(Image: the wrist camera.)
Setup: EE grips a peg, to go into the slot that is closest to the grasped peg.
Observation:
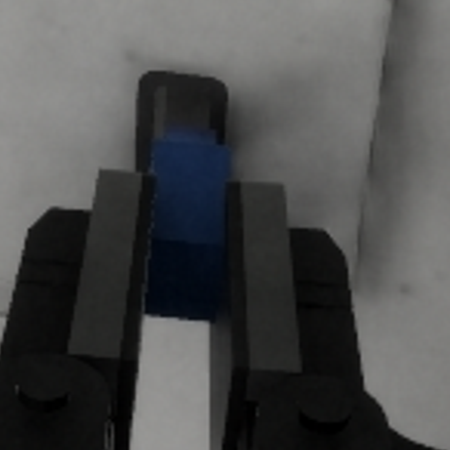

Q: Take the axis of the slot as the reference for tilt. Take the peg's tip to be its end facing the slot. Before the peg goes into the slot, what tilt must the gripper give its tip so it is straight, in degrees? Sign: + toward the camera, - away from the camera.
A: +11°

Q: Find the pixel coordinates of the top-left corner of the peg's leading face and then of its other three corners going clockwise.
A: [165, 124], [216, 128], [201, 257], [153, 253]

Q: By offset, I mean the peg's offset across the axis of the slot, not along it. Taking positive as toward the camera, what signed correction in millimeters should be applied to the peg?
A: +1 mm

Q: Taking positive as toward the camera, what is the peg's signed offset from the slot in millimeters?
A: -1 mm

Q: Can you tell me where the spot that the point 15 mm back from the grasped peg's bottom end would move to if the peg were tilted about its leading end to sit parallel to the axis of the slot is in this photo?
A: [164, 254]

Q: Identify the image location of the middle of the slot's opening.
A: [178, 154]

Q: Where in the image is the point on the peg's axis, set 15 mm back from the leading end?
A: [183, 239]

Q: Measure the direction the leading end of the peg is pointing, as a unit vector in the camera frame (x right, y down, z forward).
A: [0.00, -0.40, 0.92]

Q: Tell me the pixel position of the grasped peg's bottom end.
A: [184, 192]

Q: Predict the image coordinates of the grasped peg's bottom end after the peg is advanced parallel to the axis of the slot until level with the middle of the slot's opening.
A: [191, 167]

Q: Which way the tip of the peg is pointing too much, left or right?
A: It points too much to the left.
